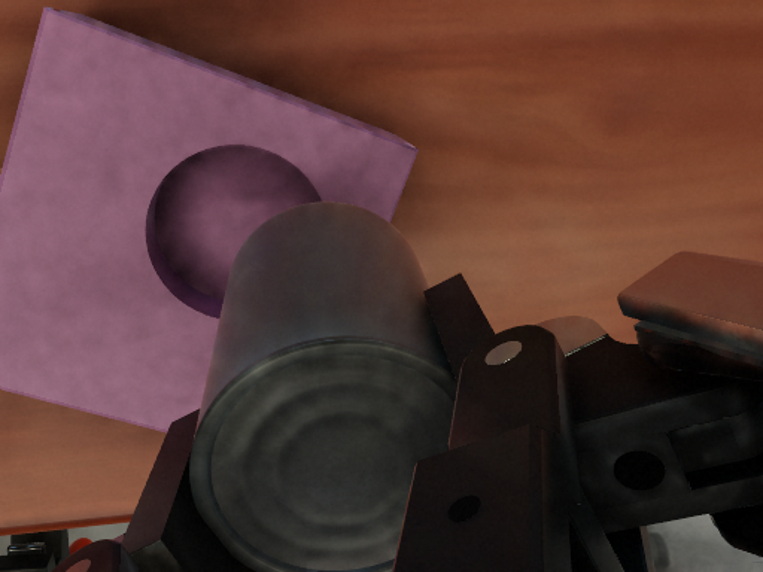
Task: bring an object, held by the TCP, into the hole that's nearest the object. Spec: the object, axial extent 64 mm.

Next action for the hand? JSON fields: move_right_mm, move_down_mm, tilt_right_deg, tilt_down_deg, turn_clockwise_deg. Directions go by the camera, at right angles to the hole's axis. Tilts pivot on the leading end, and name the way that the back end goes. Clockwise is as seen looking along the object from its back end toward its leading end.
{"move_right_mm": -19.3, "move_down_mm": -8.0, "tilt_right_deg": 2, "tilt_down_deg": -6, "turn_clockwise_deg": 0}
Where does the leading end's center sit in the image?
[326, 294]
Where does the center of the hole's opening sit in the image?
[238, 235]
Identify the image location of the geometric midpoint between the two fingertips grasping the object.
[341, 391]
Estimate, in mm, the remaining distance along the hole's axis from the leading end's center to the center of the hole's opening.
Unclear when looking along the axis: roughly 15 to 35 mm. A side view would help.
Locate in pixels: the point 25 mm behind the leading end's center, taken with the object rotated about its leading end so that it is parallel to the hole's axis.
[336, 335]
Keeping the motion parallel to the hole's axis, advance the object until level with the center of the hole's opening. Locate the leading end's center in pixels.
[319, 264]
